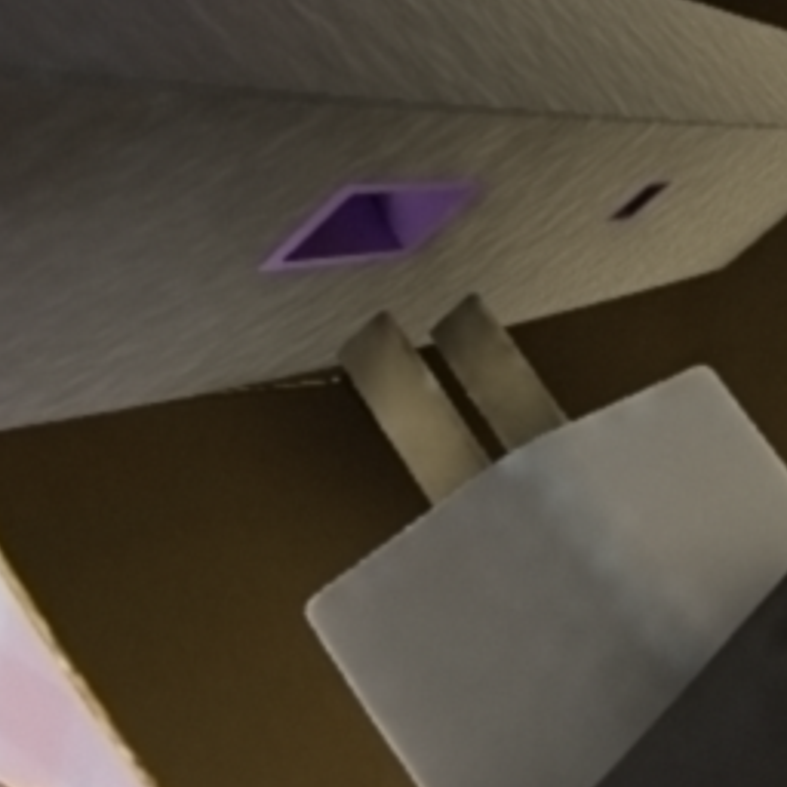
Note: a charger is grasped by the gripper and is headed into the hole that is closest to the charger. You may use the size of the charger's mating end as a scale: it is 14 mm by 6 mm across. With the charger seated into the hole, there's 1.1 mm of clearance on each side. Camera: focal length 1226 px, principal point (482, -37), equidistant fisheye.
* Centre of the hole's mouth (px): (381, 224)
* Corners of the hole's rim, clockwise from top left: (279, 262), (352, 192), (472, 188), (405, 249)
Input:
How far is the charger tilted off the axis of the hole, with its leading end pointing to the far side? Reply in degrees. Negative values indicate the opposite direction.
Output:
+1
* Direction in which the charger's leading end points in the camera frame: [-0.55, -0.71, 0.44]
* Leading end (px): (408, 320)
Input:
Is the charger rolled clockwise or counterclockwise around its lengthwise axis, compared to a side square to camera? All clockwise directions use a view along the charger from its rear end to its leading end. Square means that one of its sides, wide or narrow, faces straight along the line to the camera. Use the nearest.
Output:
Counterclockwise
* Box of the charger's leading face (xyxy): [332, 289, 478, 352]
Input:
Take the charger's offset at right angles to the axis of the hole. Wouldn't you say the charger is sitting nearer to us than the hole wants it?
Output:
No
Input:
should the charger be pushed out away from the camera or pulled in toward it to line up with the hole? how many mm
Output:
pulled in toward the camera, 10.1 mm
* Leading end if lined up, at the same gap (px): (416, 277)
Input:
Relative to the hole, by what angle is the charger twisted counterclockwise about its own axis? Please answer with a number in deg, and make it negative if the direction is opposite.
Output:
+3
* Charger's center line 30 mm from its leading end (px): (620, 626)
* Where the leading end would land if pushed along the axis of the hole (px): (377, 271)
